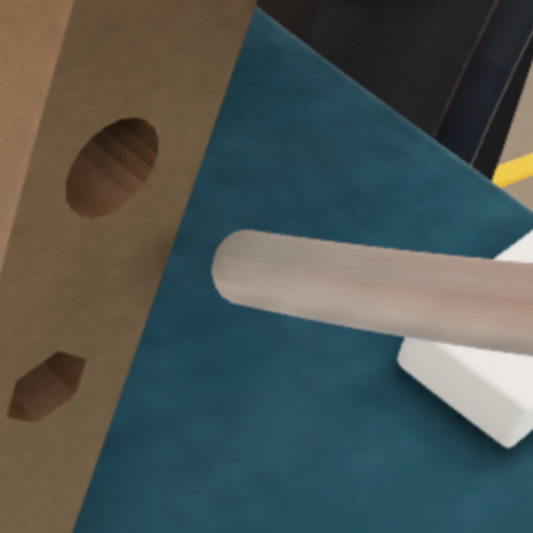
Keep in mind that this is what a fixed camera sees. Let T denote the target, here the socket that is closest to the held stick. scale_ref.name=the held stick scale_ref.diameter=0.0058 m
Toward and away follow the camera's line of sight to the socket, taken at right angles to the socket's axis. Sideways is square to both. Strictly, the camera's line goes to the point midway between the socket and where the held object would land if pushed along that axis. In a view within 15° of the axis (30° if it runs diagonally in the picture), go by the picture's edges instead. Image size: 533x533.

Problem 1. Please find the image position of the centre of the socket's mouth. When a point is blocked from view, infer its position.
[113, 168]
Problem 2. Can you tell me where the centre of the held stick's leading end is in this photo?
[235, 265]
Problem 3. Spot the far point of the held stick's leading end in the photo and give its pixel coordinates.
[259, 278]
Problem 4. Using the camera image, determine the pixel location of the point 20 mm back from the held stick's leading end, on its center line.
[449, 299]
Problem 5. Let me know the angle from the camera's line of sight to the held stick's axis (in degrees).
44°
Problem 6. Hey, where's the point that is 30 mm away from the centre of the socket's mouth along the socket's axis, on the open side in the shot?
[396, 386]
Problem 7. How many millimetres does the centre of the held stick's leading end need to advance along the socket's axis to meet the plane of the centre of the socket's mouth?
13.2 mm
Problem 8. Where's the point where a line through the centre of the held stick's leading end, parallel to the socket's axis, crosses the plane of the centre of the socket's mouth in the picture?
[126, 178]
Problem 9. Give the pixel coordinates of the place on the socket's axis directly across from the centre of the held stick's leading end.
[223, 257]
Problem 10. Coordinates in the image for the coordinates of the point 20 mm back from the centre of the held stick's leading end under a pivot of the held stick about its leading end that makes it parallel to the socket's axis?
[440, 415]
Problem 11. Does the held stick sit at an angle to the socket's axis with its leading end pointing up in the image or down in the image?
Down
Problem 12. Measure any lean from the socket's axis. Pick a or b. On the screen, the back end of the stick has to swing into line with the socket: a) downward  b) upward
a
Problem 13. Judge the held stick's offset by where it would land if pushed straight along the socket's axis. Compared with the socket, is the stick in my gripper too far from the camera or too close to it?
It's too far from the camera.
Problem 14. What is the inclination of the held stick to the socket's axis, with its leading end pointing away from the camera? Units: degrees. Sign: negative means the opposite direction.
+22
